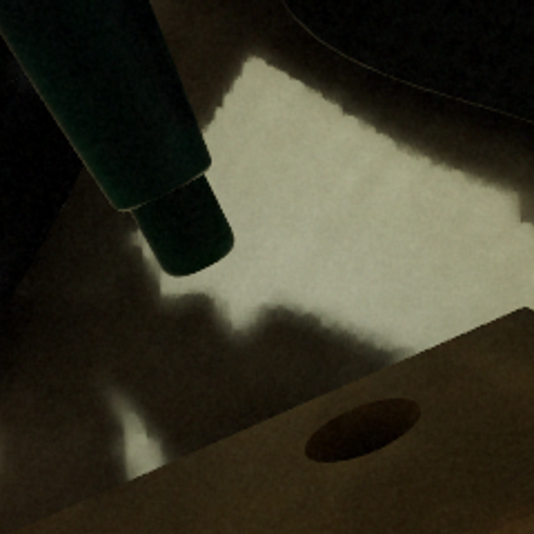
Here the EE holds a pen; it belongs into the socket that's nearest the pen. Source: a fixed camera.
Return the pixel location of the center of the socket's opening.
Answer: (362, 428)

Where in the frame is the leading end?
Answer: (204, 264)

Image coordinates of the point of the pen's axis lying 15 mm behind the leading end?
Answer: (125, 112)

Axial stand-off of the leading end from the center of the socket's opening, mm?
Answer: 21.3 mm

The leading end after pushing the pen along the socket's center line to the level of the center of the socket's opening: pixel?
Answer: (287, 444)

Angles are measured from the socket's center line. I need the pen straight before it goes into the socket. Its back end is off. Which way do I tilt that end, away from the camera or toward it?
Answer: Away from the camera.

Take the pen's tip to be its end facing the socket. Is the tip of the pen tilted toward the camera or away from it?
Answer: away

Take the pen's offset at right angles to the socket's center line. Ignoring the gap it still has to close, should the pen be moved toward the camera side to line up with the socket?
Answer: Yes

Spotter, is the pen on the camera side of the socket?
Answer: No

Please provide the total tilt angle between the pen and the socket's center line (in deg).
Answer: 3
